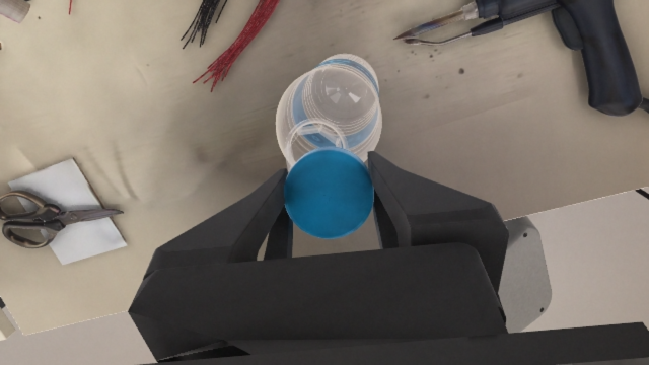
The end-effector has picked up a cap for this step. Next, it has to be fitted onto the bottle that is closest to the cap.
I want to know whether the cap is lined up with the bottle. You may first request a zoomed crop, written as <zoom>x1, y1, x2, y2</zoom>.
<zoom>260, 100, 440, 280</zoom>
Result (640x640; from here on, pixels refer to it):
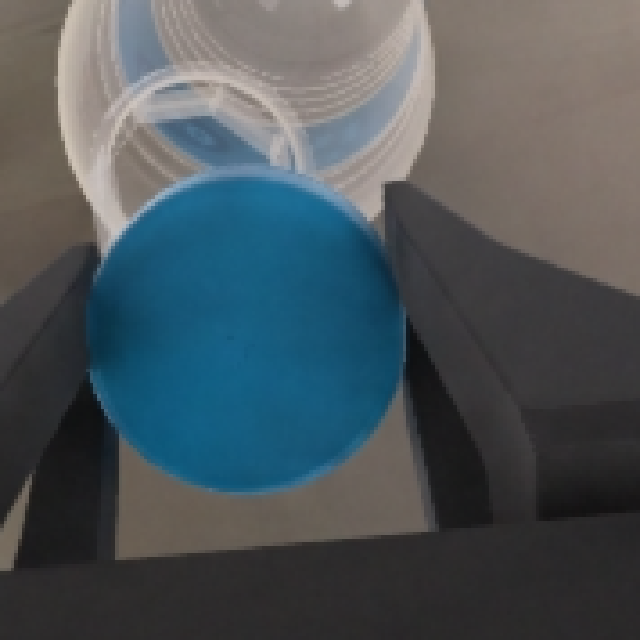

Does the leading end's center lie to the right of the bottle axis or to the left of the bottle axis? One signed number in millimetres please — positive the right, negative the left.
+11

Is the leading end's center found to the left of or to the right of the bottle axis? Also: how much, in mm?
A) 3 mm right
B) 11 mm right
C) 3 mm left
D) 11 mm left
B

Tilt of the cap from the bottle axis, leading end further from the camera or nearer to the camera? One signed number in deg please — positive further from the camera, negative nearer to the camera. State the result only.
+12

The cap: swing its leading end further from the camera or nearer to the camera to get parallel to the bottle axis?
nearer
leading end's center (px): (249, 315)
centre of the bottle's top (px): (188, 204)
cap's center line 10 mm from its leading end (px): (245, 333)
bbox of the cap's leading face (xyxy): [100, 164, 400, 461]
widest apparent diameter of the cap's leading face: 303 px
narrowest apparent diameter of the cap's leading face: 296 px
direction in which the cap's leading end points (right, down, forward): [0.06, -0.17, 0.98]
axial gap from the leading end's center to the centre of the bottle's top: 33 mm
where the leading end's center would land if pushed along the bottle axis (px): (275, 220)
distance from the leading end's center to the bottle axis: 11 mm
